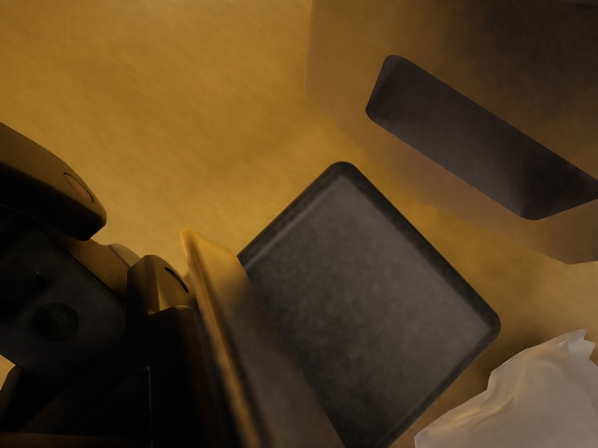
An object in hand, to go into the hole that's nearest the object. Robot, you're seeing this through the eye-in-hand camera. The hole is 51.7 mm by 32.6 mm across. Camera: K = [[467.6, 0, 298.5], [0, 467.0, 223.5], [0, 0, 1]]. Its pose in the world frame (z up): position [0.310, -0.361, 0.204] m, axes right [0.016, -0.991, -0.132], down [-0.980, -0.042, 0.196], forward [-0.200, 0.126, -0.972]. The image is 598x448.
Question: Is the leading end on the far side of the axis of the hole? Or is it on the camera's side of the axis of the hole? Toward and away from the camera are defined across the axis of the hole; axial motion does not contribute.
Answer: far side
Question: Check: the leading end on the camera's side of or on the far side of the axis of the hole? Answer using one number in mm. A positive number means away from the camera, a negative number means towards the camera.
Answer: 6.5
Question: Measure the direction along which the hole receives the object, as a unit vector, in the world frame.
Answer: [0.77, -0.50, -0.39]
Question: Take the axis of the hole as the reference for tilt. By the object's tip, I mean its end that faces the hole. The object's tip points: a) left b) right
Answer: b
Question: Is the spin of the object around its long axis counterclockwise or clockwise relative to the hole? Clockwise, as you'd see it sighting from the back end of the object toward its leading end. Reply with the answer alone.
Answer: clockwise
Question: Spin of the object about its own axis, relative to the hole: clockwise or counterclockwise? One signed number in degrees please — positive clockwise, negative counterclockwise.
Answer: 7
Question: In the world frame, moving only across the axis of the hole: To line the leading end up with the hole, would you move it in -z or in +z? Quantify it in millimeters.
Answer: +z, 5.9 mm
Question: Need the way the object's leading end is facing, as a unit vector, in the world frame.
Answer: [0.69, -0.68, -0.26]
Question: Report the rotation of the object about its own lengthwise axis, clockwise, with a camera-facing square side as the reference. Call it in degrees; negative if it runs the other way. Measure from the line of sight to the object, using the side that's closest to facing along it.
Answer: 13
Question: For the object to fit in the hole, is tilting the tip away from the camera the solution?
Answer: Yes
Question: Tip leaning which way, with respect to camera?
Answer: Toward the camera.
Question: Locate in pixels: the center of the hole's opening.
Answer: (468, 147)
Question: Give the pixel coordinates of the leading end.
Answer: (410, 238)
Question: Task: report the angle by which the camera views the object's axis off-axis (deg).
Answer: 80°
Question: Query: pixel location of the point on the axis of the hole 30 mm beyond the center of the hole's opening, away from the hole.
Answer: (399, 256)
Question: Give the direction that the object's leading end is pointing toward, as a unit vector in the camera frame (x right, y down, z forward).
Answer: [0.72, -0.70, 0.03]
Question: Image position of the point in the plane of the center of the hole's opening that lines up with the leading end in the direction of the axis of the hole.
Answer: (461, 158)
